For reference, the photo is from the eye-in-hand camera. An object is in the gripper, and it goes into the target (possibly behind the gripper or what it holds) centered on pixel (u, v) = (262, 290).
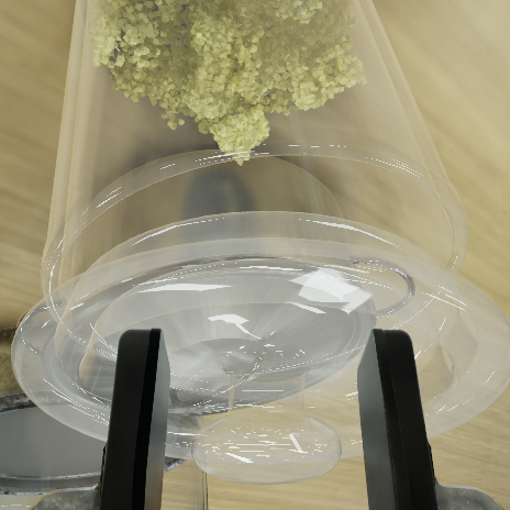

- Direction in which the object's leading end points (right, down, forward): [-0.01, -0.80, 0.60]
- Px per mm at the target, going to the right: 4.9
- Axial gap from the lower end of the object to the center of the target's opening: 6.4 mm
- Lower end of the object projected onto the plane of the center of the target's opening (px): [262, 291]
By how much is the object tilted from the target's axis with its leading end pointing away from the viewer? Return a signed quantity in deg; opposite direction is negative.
0
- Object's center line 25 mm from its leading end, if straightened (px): [284, 443]
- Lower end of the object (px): [266, 318]
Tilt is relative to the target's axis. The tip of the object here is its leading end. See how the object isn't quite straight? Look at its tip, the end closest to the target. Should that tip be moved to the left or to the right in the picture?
Left
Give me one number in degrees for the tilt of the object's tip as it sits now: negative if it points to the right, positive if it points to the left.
-7°
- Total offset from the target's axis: 0.4 mm
